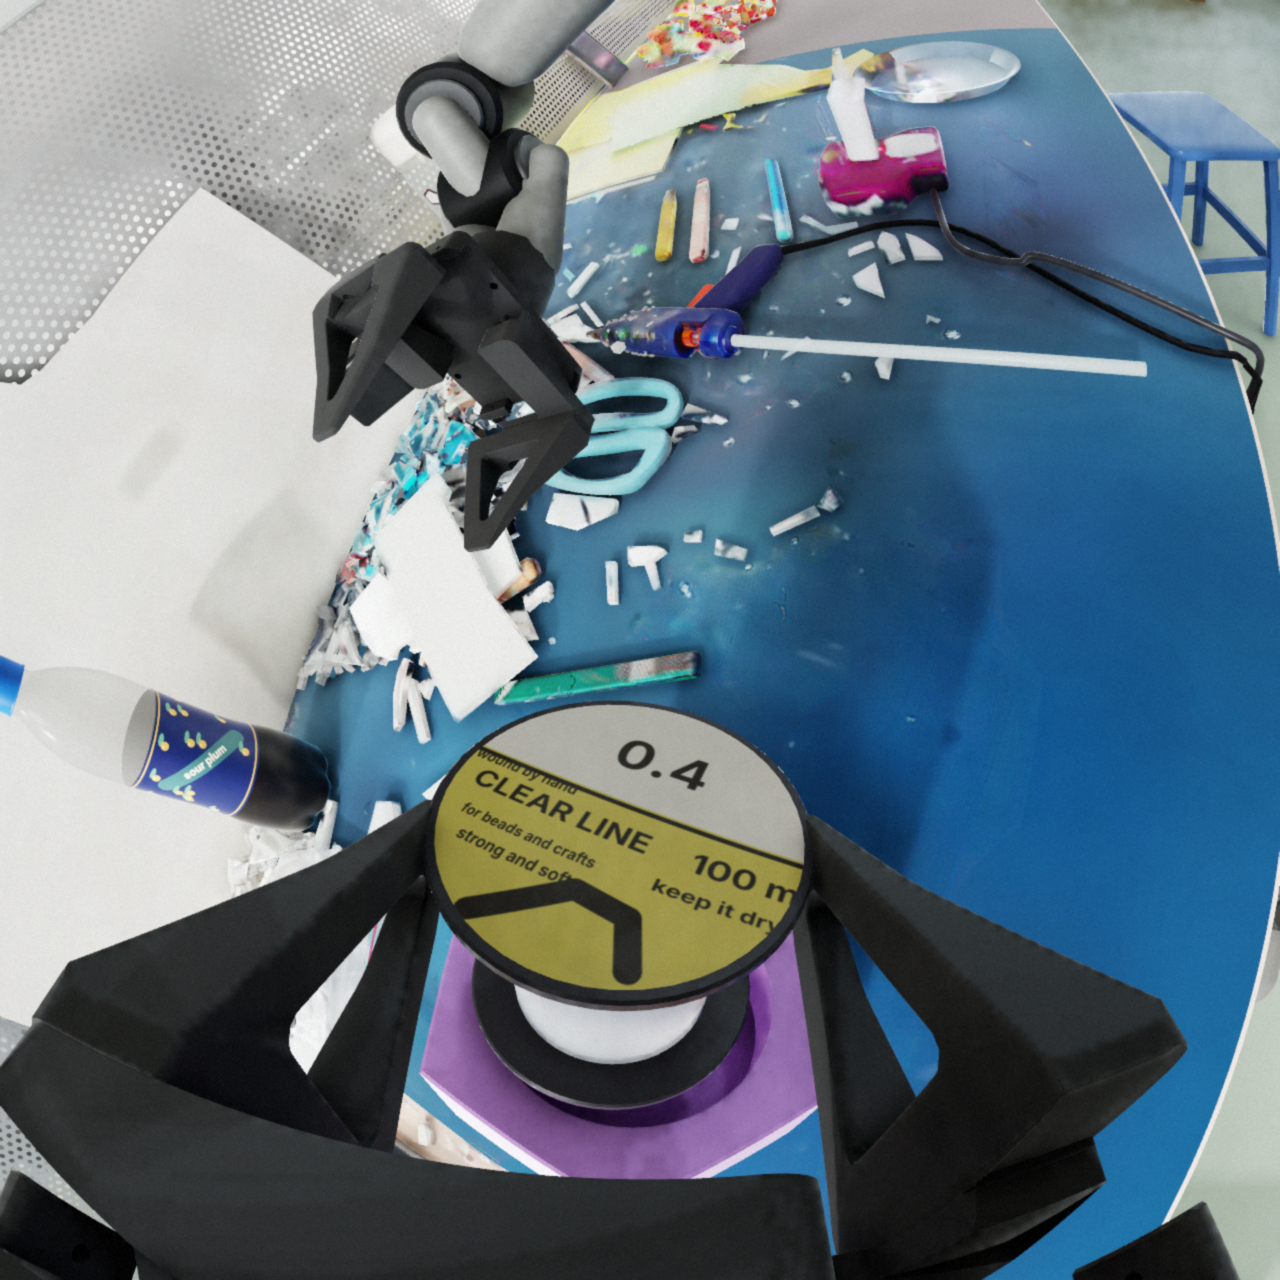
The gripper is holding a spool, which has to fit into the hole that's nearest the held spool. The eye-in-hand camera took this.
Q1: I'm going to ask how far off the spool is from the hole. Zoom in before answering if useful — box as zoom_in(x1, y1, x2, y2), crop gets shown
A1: zoom_in(360, 680, 960, 1280)
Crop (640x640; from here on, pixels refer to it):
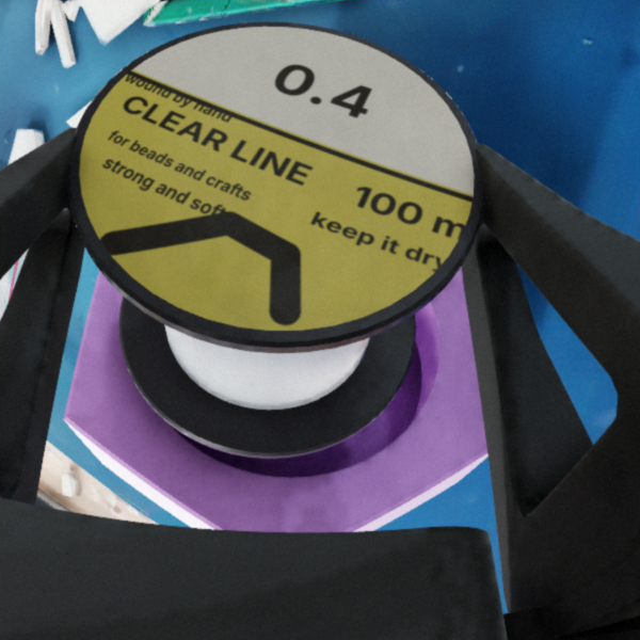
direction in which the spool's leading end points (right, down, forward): [-0.06, 0.84, 0.54]
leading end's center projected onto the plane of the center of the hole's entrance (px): [267, 334]
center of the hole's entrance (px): [289, 335]

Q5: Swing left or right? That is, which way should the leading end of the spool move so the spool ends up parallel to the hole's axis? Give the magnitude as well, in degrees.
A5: 1 degree right

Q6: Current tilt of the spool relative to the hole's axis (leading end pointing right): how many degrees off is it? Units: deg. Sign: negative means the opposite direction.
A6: -1

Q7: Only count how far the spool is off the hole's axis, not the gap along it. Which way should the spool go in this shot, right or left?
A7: It should go right.

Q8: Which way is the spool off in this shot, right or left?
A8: It's off to the left.
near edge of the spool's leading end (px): [259, 458]
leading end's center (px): [267, 321]
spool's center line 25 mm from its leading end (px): [271, 270]
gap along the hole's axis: 7.5 mm
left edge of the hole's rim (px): [139, 322]
